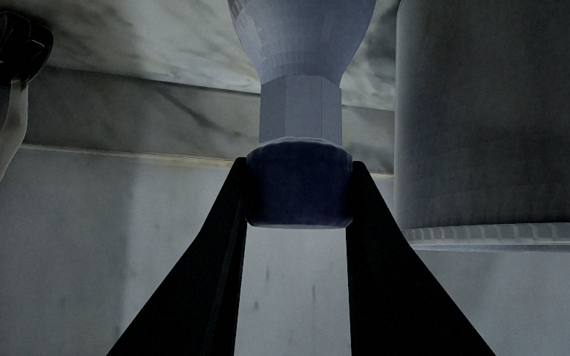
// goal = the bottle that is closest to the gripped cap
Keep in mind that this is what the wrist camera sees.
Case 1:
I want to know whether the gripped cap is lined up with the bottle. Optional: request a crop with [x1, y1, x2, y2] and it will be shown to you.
[200, 100, 390, 290]
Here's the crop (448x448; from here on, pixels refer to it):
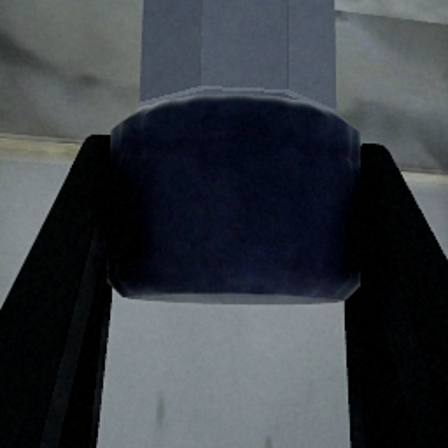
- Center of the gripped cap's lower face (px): (234, 126)
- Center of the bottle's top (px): (234, 118)
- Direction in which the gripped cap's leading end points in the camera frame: [0.02, -0.98, 0.19]
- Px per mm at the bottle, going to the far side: 2.0
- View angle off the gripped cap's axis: 75.0 deg
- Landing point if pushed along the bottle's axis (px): (235, 109)
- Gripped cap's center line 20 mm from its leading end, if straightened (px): (232, 269)
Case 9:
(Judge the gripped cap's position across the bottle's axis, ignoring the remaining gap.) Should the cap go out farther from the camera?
Yes
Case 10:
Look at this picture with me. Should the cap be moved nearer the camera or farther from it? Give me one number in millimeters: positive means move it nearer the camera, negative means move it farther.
-4 mm
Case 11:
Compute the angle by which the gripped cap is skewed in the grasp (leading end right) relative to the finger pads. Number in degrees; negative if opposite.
-0.7
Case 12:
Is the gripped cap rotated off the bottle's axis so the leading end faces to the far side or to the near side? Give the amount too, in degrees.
Near side, 1.3 deg
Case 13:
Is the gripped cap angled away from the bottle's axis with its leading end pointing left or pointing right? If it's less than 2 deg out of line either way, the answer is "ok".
ok
